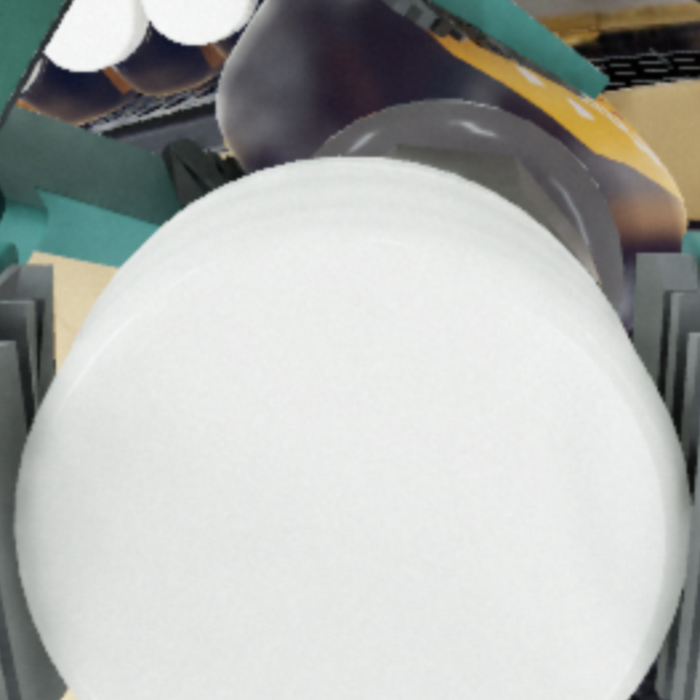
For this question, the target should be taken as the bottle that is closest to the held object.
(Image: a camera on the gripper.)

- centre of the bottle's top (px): (439,333)
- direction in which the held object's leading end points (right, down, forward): [-0.04, -0.32, 0.95]
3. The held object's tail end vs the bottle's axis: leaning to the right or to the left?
right
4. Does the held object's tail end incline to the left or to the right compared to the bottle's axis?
right
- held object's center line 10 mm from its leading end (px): (352,499)
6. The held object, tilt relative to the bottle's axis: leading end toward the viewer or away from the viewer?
away
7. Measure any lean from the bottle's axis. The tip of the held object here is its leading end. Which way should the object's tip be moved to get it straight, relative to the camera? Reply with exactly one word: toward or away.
toward
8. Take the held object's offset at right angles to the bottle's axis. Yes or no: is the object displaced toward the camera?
Yes
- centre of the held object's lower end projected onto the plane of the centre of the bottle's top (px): (393,283)
